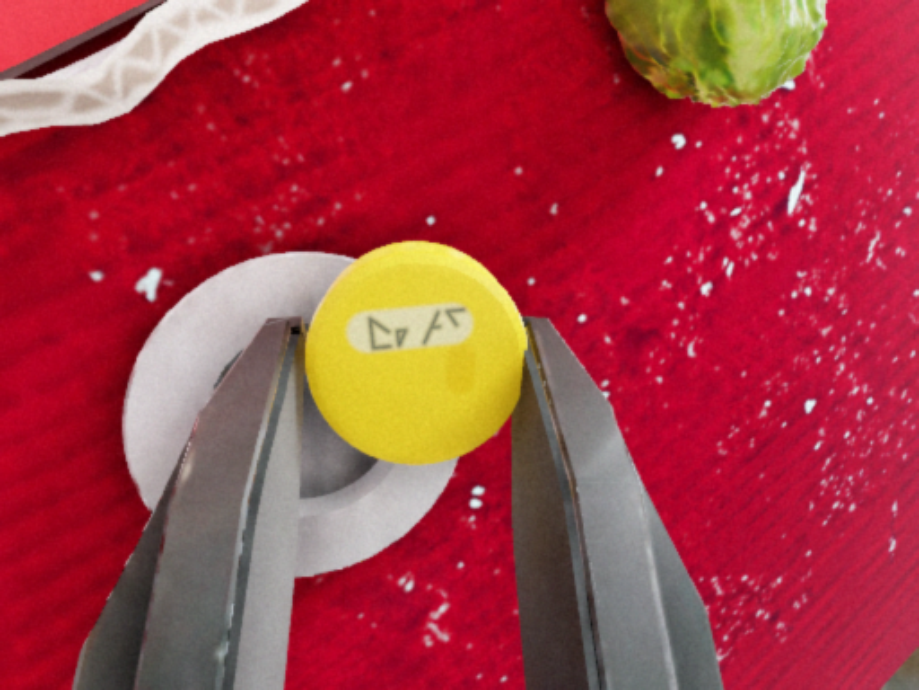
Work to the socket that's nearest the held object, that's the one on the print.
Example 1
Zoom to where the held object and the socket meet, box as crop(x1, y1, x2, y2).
crop(120, 80, 660, 620)
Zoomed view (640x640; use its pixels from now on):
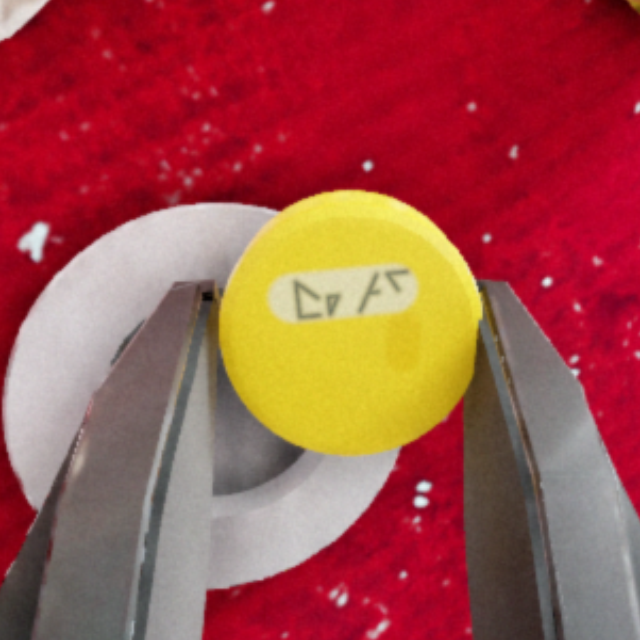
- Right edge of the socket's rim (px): (343, 393)
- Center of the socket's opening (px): (229, 404)
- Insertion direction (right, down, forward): [-0.36, -0.15, 0.92]
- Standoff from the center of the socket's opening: 7 mm
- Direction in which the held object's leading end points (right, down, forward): [-0.10, -0.26, 0.96]
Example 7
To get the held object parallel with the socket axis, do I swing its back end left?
No
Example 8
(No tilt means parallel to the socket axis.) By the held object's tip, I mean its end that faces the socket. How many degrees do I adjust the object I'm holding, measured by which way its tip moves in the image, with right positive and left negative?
-15°
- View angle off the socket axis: 17 deg
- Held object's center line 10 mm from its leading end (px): (353, 333)
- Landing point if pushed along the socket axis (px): (336, 303)
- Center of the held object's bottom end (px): (351, 311)
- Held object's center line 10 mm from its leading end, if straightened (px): (375, 323)
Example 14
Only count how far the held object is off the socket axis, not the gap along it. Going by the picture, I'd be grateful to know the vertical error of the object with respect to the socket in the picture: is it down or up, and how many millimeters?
Up, 13 mm
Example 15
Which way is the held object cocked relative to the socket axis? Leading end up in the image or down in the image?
Up
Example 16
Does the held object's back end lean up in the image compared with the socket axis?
No
